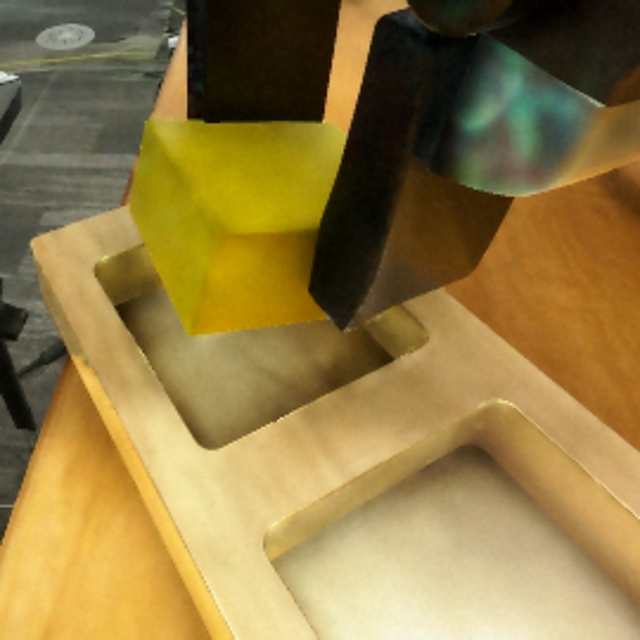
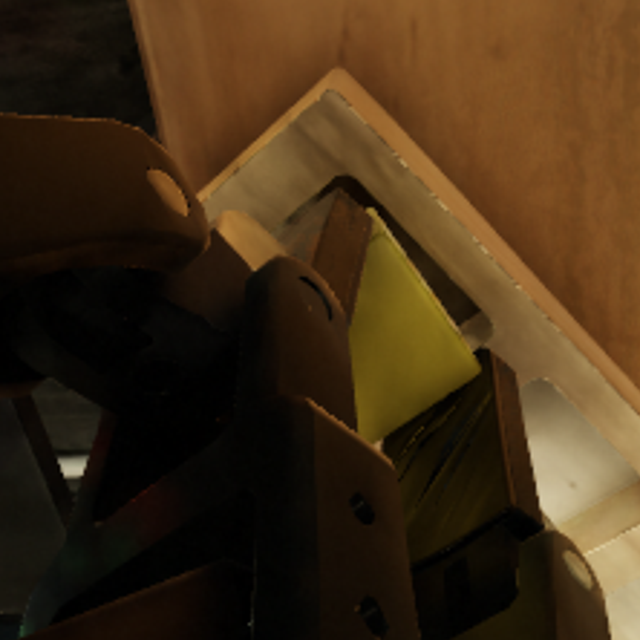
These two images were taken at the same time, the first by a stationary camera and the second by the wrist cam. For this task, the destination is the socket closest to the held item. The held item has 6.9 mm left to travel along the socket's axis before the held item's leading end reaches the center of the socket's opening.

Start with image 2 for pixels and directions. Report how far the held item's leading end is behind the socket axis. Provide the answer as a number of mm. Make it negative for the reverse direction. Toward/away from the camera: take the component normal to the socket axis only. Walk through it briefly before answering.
Image 2: leading end at (339, 326), socket at (343, 316)
Image 1: leading end at (255, 259), socket at (250, 299)
Let g be the gap along the axis, d the offset away from image 2's camera, and s the offset to the right in image 2
s ≈ -0.3 mm
In image 2 it looks 1.9 mm out along the axis: 0.51 g + 0.86 d = 1.9
In image 1 it looks 6.0 mm out along the axis: 0.68 g - 0.69 d - 0.27 s = 6.0
Solving: g = 6.8 mm, d = -1.8 mm
Answer: -1.8
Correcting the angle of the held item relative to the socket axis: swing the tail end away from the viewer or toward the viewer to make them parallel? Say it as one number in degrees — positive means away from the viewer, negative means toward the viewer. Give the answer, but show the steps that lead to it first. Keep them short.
Leading end at (339, 326)
10 mm back along its center line: (343, 349)
If it were straight, that would be at (330, 359)
The difference has a component of 10.8 px toward the viewer
At about 5.35 px/mm, that's 10.8 / 5.35 = 2.0 mm
Its tail end leans asin(2.0 / 10) = 12° that way, so its leading end points away from the viewer
Answer: 12
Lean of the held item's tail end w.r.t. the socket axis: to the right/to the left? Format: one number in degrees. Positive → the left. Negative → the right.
-9
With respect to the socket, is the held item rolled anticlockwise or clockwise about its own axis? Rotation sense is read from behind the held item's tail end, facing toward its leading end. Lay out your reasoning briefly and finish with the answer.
Across its leading end, its midline runs from (260, 380) to (419, 272)
Matched to the socket, that would run from (269, 389) to (410, 262)
So it's rolled about 8° clockwise
Answer: Clockwise
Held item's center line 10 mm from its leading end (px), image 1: (273, 203)
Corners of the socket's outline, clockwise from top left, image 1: (88, 267), (281, 194), (438, 337), (204, 458)
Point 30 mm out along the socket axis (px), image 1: (258, 131)
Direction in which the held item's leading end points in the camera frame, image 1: [-0.19, 0.78, 0.60]
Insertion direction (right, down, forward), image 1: [0.05, 0.72, 0.69]
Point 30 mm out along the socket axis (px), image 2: (317, 418)
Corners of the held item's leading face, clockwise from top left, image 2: (209, 317), (371, 204), (464, 335), (309, 439)
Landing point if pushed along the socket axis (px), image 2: (344, 306)
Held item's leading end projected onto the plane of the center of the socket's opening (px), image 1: (253, 291)
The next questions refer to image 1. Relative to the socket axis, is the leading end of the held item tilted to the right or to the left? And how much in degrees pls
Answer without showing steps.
Left, 13 deg
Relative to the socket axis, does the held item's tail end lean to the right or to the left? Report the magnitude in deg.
Right, 13 deg
